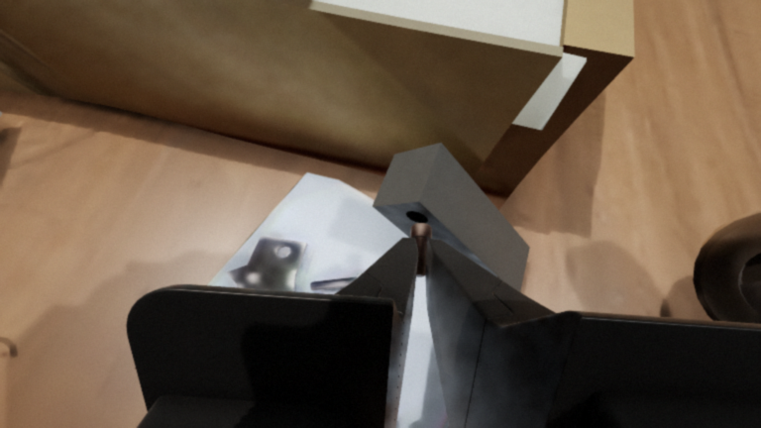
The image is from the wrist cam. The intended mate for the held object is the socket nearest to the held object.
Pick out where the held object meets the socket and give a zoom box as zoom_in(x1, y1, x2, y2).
zoom_in(360, 170, 470, 280)
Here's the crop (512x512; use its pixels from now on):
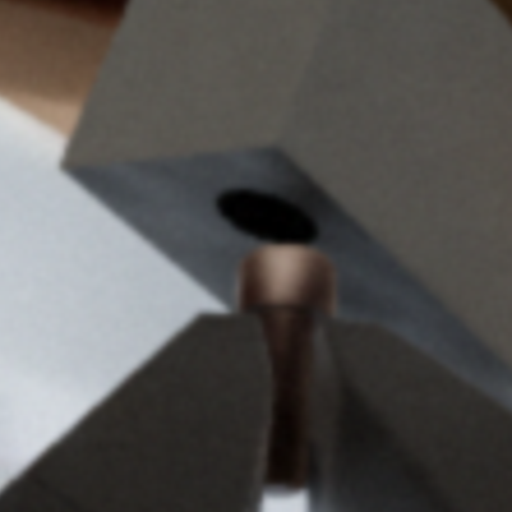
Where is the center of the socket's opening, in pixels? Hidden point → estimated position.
(267, 218)
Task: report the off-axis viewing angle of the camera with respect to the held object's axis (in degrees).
68 degrees
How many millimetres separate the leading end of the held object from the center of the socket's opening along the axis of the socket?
2.7 mm
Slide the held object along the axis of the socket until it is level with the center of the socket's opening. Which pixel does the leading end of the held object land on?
(299, 227)
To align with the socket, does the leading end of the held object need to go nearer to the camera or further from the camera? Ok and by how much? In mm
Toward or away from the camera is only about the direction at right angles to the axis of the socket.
Further, 0.5 mm
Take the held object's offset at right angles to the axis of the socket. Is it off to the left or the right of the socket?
right
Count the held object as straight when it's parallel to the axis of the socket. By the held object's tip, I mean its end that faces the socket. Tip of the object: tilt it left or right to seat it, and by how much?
Right by 16°
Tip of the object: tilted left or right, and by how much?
Left by 16°
